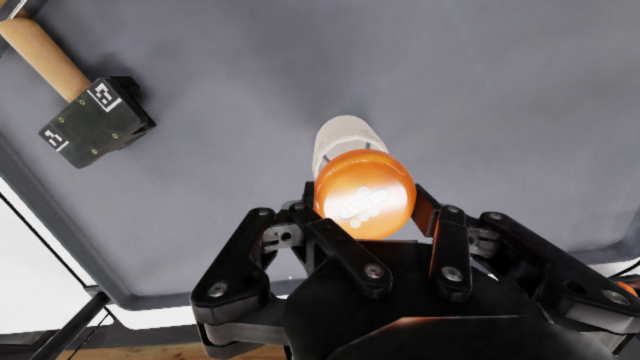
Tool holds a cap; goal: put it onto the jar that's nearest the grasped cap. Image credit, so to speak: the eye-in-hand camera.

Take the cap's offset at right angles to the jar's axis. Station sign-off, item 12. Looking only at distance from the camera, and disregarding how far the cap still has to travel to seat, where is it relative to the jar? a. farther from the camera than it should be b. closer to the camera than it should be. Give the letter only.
a
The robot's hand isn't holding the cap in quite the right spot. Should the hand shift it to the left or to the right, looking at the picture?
It should shift it to the left.
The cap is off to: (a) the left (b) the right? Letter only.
b
